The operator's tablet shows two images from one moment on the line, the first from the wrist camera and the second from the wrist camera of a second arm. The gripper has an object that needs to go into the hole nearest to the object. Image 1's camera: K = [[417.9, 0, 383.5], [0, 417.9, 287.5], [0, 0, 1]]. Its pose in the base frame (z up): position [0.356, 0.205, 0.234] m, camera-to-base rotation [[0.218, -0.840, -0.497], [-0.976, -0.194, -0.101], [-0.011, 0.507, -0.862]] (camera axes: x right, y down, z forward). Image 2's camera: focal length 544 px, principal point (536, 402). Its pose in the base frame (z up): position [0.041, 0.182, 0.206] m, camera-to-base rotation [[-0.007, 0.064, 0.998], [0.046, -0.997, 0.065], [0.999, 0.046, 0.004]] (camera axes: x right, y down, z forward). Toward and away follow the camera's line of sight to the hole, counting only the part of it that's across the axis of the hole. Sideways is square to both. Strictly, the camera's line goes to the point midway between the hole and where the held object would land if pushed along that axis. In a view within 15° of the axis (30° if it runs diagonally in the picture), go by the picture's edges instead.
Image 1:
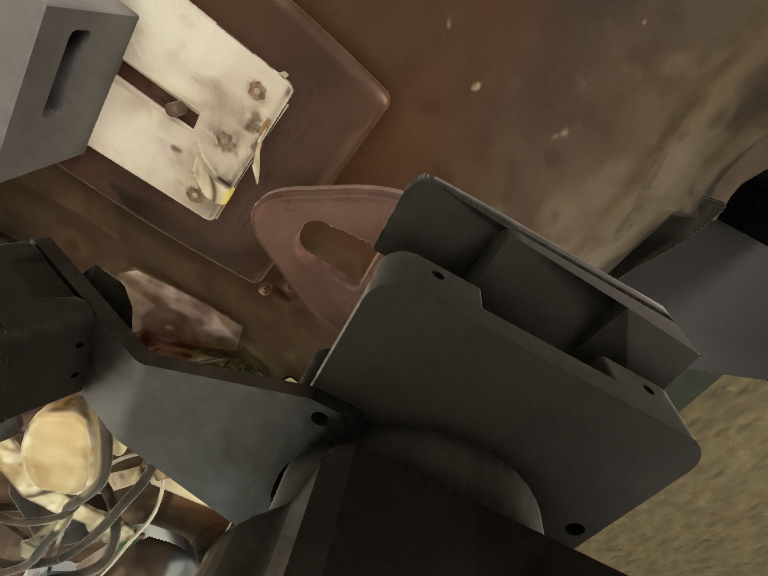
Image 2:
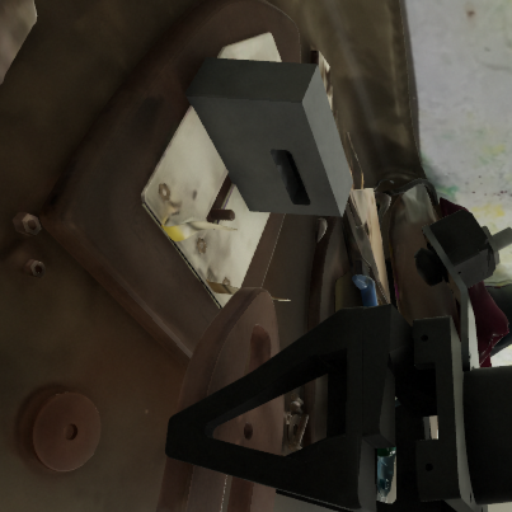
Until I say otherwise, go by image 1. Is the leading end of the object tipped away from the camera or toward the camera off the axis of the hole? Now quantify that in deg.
Away, 8.0 degrees
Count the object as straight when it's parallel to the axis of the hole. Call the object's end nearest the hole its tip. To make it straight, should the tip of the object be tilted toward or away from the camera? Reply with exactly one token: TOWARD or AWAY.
TOWARD
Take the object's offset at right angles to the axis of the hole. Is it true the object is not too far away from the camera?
Yes
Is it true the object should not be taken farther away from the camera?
No
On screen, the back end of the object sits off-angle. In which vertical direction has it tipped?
Up
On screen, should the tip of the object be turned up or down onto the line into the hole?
up
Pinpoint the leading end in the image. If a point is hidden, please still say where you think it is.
(254, 206)
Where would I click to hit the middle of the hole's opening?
(65, 75)
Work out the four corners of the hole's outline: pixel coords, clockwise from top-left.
(71, 29), (92, 30), (60, 115), (40, 119)
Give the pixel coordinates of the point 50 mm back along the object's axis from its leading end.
(366, 265)
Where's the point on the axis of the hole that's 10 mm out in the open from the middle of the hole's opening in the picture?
(94, 95)
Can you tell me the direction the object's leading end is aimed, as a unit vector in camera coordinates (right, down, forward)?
[-0.87, -0.46, -0.17]
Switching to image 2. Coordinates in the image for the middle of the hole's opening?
(291, 178)
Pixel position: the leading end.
(259, 290)
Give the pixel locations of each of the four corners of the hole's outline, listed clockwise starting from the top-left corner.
(268, 148), (290, 150), (312, 205), (292, 204)
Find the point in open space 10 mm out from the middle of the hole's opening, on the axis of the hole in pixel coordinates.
(286, 191)
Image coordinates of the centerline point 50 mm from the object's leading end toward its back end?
(243, 391)
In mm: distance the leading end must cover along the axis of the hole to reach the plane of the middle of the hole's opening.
75.6 mm
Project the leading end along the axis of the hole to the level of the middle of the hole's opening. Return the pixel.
(300, 181)
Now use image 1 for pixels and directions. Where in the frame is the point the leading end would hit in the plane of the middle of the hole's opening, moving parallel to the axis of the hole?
(58, 72)
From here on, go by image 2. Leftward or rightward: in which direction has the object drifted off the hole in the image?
Rightward
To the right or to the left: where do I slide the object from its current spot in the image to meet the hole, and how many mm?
To the left, 4.4 mm
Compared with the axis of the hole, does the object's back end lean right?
Yes
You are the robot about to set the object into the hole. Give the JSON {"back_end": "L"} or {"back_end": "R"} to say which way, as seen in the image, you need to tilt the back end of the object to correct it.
{"back_end": "L"}
